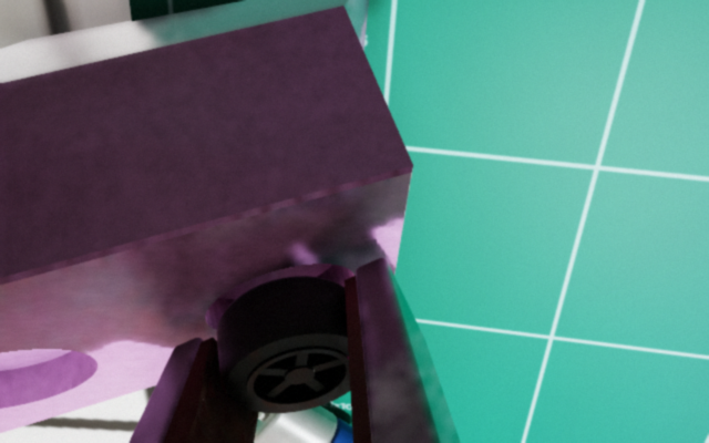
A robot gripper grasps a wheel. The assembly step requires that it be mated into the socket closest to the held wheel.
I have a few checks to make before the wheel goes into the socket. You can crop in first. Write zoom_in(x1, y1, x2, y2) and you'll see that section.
zoom_in(120, 193, 370, 443)
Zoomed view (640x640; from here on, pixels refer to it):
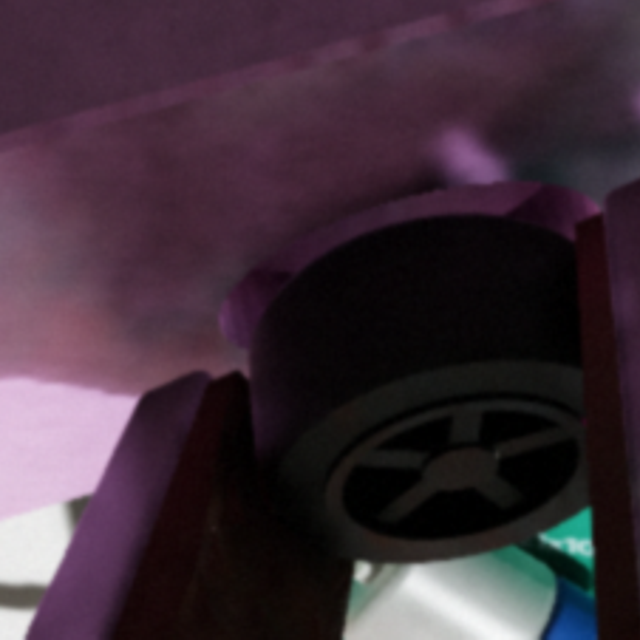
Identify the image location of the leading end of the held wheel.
(433, 325)
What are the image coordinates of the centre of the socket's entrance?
(416, 276)
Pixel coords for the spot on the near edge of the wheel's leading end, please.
(406, 212)
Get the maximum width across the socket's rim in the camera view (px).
397 px
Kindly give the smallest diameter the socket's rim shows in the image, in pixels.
142 px
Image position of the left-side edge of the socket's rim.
(223, 334)
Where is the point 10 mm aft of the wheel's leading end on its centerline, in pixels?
(458, 455)
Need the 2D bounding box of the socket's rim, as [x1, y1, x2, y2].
[219, 181, 601, 358]
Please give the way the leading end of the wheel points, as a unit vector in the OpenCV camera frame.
[-0.23, -0.70, 0.67]
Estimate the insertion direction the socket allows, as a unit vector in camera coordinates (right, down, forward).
[-0.31, -0.85, 0.44]
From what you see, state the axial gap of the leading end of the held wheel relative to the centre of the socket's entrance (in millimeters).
4 mm
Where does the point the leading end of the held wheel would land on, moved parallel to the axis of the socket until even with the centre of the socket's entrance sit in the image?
(419, 274)
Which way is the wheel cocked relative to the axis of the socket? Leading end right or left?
right
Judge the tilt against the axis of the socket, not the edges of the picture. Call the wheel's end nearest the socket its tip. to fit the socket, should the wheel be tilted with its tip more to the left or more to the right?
left
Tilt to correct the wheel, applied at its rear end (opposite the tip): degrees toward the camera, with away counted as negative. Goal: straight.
-16°
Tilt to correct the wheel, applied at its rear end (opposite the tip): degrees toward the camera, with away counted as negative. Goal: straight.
-16°
